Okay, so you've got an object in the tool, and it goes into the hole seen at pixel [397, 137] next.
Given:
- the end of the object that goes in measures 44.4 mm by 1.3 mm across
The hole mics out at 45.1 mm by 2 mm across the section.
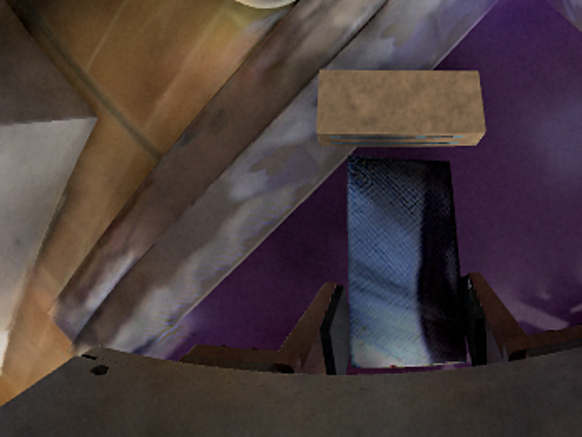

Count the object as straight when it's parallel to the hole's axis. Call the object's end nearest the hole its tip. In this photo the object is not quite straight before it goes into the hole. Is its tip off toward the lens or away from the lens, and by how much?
Away from the lens, 14°
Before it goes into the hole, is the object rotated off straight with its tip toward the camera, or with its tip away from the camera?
It's rotated with its tip away from the camera.
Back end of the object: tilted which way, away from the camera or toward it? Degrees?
Toward the camera, 14°
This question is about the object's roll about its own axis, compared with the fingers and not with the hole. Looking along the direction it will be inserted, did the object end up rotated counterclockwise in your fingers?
No
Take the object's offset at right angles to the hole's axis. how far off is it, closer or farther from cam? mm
farther, 17.0 mm
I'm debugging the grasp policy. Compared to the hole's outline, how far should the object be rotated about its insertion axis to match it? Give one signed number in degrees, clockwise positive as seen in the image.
-4°
